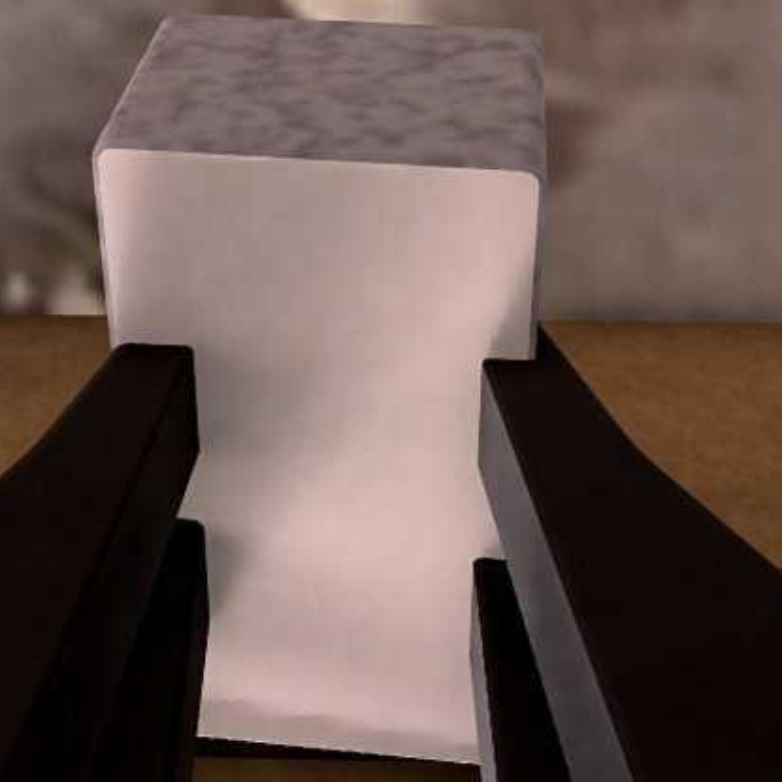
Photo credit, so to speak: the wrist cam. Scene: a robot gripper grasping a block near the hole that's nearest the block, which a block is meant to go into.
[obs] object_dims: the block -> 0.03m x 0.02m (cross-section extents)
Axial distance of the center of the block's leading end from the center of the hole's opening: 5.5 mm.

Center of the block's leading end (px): [339, 650]

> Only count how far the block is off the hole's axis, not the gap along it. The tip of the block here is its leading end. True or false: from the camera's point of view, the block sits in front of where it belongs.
True

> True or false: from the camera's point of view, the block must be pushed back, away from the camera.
True
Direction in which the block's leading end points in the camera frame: [0.00, 0.90, 0.44]
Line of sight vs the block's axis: 40 deg
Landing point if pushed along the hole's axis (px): [340, 697]

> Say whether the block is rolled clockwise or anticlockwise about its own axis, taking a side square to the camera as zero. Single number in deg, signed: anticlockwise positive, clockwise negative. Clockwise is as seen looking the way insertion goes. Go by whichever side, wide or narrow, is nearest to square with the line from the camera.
-7
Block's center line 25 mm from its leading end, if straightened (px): [335, 416]

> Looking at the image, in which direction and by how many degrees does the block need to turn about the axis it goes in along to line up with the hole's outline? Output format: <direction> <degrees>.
counterclockwise 4

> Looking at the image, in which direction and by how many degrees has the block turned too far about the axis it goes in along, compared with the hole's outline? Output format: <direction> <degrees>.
clockwise 4

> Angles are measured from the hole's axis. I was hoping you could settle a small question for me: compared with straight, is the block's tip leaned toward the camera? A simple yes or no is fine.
No
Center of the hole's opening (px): [337, 652]
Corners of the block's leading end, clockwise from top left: [199, 550], [508, 576], [506, 770], [149, 734]
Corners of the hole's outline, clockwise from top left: [177, 558], [509, 563], [529, 764], [134, 755]

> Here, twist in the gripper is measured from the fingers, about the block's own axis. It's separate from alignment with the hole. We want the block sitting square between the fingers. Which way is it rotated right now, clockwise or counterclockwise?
Right now it's rotated clockwise, by 6°.

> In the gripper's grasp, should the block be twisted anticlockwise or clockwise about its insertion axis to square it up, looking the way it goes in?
Anticlockwise
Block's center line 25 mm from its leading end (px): [337, 436]
